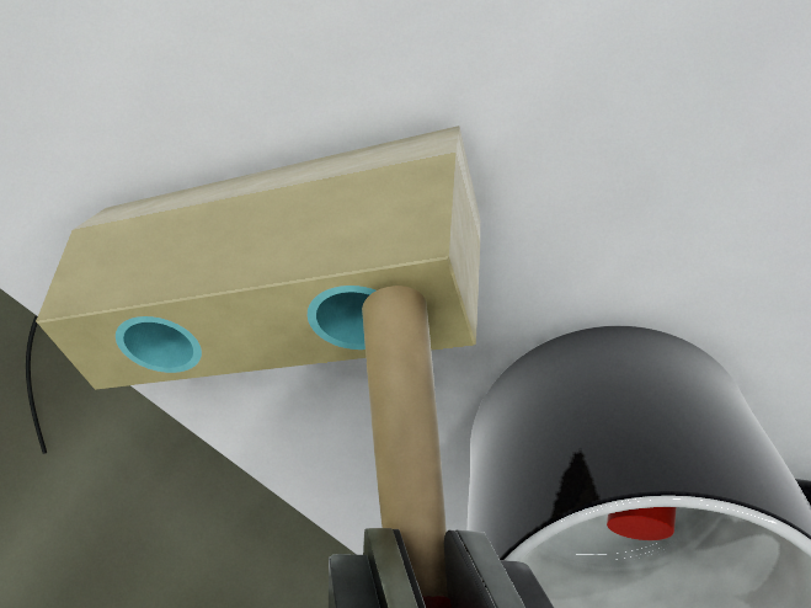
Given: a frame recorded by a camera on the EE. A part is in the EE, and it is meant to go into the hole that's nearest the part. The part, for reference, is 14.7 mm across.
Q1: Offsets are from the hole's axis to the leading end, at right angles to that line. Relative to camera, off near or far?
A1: Near
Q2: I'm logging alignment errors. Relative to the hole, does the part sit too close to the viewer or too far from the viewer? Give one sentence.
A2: It sits too close to the viewer.
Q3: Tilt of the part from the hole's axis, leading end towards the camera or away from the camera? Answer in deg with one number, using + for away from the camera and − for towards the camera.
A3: 1
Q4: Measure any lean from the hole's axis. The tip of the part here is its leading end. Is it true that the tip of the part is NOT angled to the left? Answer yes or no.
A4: no
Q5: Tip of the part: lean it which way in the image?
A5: Right
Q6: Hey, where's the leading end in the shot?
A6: [394, 308]
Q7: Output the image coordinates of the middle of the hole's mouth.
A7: [355, 319]
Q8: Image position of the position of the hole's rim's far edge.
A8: [352, 343]
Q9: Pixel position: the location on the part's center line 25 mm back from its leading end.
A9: [402, 395]
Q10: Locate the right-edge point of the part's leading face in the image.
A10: [426, 308]
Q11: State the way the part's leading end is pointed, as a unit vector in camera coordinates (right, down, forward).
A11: [0.01, -0.82, 0.57]
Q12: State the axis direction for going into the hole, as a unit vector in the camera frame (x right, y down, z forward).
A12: [0.16, -0.82, 0.54]
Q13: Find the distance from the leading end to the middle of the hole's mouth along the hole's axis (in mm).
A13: 1.9
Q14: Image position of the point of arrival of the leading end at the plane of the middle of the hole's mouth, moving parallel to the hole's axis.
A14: [395, 302]
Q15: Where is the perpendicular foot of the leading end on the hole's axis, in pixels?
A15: [354, 325]
